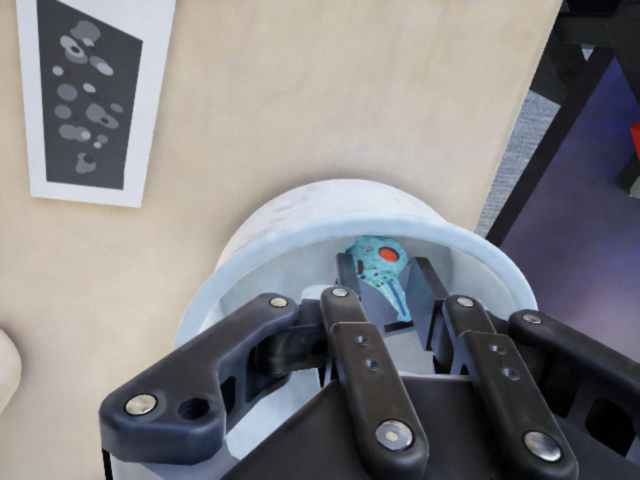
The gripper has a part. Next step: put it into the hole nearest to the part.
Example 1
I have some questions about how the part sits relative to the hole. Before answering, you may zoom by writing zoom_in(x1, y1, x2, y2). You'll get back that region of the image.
zoom_in(300, 200, 480, 380)
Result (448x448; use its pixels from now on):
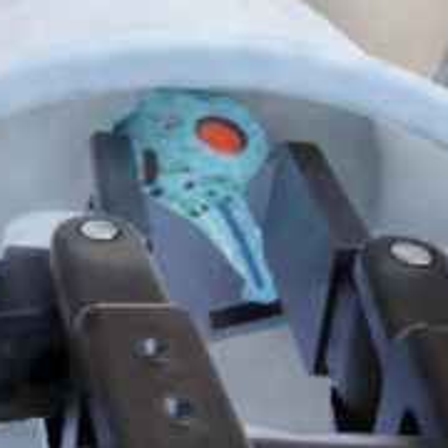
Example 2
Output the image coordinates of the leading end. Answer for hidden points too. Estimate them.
[272, 300]
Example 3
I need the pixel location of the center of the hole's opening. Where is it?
[262, 309]
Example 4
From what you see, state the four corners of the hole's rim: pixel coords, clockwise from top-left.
[208, 312], [313, 286], [318, 305], [211, 331]
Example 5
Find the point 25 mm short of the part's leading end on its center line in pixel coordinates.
[222, 213]
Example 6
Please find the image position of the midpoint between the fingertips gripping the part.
[184, 184]
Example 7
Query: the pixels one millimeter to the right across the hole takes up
5.3
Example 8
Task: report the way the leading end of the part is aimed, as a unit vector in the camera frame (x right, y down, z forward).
[0.46, 0.71, 0.53]
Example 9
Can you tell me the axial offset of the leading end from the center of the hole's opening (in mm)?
1
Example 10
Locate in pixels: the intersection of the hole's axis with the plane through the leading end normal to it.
[260, 304]
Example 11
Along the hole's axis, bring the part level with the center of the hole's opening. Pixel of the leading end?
[274, 305]
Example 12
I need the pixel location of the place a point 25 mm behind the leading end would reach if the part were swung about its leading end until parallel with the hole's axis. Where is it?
[236, 202]
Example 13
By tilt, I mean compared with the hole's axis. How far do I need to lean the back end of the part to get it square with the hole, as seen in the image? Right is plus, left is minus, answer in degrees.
6.7°
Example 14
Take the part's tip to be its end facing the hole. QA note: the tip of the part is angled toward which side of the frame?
Right
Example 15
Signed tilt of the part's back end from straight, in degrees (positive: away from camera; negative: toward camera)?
-3.6°
